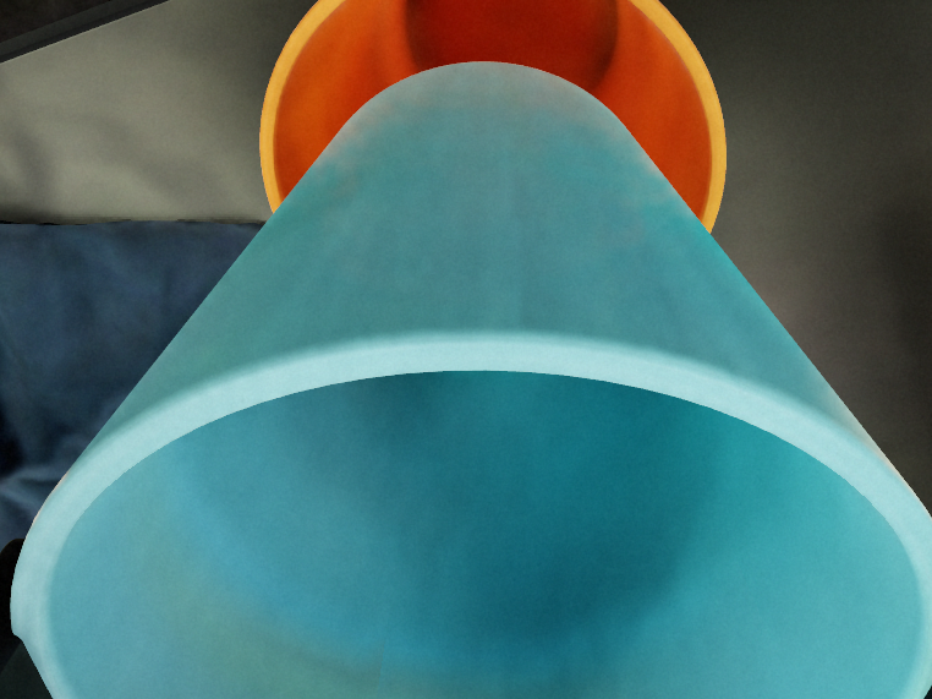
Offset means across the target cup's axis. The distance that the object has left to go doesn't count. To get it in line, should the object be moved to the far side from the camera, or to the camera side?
To the camera side, 2.9 mm.

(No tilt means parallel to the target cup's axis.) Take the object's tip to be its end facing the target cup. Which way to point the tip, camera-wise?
Toward the camera.

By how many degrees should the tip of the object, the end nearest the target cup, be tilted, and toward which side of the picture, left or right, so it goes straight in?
3.8° to the right
